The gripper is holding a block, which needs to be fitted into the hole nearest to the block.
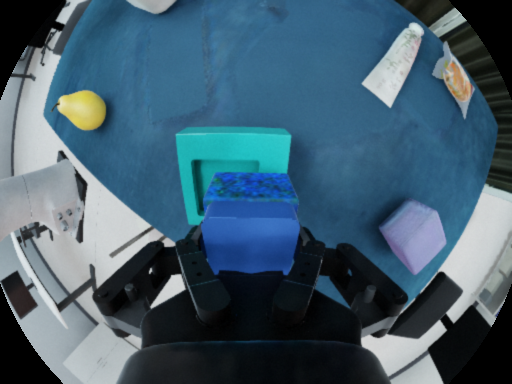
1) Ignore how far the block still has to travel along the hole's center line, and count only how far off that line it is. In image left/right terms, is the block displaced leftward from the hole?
No

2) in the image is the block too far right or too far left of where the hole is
too far right

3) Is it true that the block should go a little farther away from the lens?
No

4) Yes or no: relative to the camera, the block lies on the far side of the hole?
Yes

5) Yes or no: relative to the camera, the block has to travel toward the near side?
Yes
